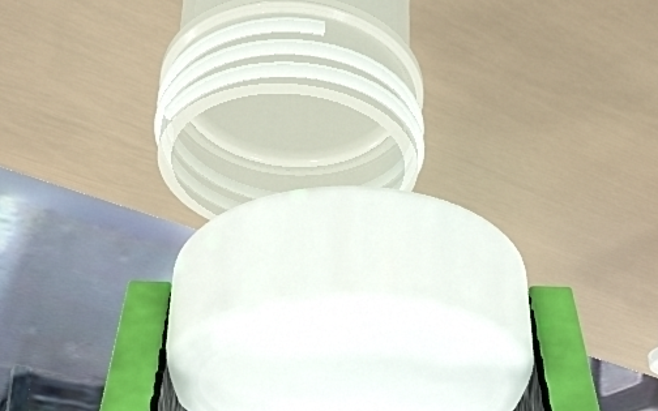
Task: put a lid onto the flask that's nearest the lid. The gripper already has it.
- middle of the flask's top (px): (286, 170)
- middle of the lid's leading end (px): (349, 285)
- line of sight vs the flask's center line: 54°
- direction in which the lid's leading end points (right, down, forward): [0.01, -0.88, 0.47]
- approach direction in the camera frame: [0.02, -0.89, 0.45]
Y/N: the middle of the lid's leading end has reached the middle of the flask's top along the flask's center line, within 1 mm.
no
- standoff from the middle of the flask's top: 25.4 mm
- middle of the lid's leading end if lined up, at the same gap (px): (279, 298)
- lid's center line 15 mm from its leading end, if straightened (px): (348, 373)
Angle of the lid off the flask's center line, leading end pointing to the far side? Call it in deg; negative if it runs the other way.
1
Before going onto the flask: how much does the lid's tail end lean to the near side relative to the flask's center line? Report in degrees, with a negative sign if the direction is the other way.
1
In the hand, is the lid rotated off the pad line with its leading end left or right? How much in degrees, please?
0°
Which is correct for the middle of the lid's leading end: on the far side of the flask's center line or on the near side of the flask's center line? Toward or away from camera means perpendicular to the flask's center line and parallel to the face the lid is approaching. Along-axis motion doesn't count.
near side
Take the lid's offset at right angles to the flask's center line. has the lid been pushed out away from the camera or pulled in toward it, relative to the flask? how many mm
pulled in toward the camera, 5.5 mm
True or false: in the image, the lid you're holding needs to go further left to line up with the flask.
True
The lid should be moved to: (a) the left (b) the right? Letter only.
a
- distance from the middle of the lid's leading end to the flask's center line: 12.3 mm
